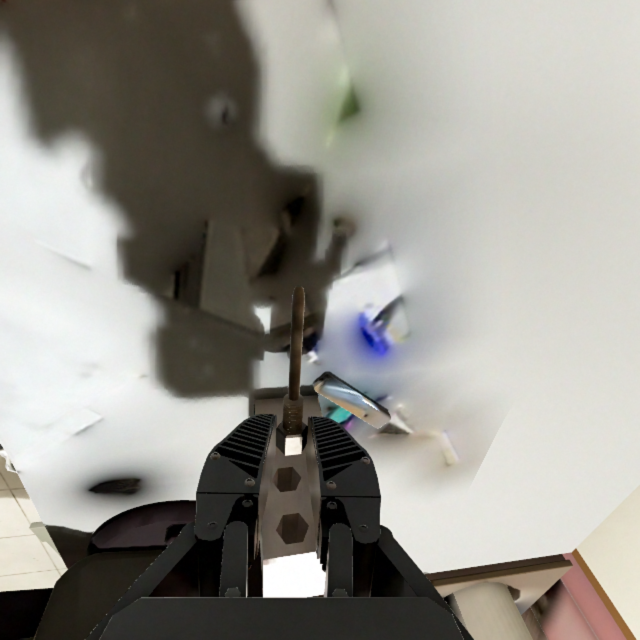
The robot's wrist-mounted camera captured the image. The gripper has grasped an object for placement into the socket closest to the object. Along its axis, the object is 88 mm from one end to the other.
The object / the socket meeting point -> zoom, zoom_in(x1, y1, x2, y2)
zoom_in(180, 340, 390, 550)
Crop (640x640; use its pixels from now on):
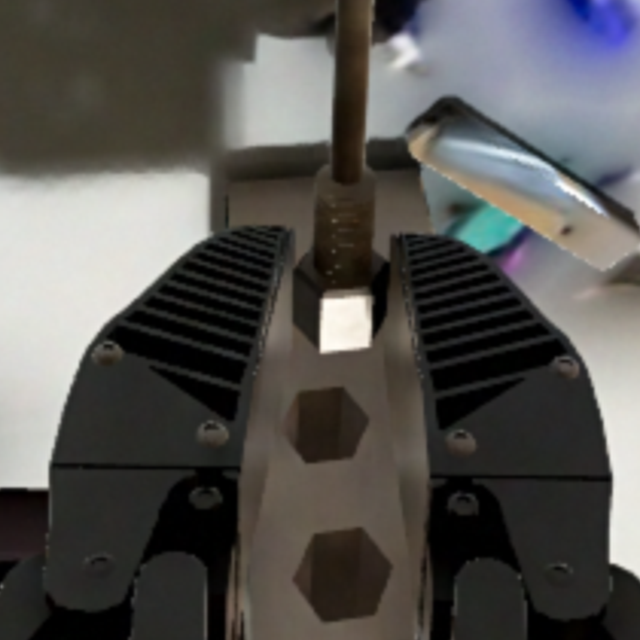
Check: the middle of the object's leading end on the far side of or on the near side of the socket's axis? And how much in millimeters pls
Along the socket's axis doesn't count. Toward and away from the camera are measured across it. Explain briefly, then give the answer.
Leading end at [339, 322], socket at [324, 424]
Gap along the axis ≈ 34.6 mm
Pushed straight in, it lands at [332, 440]
Its miss has a component of 16.0 px to the near side
Scale that way ≈ 4.91 px/mm
Offset = 16.0 / 4.91 = 3.3 mm
So: 3.3 mm to the near side
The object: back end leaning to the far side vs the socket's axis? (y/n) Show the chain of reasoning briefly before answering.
Leading end at [339, 322]
50 mm back along its center line: [351, 72]
If it were straight, that would be at [352, 104]
The difference has a component of 35.5 px to the far side
At about 4.6 px/mm, that's 35.5 / 4.6 = 7.7 mm
Its back end leans asin(7.7 / 50) = 9° that way, so its leading end points to the near side
So: Yes
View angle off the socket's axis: 33°
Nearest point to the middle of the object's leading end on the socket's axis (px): [331, 306]
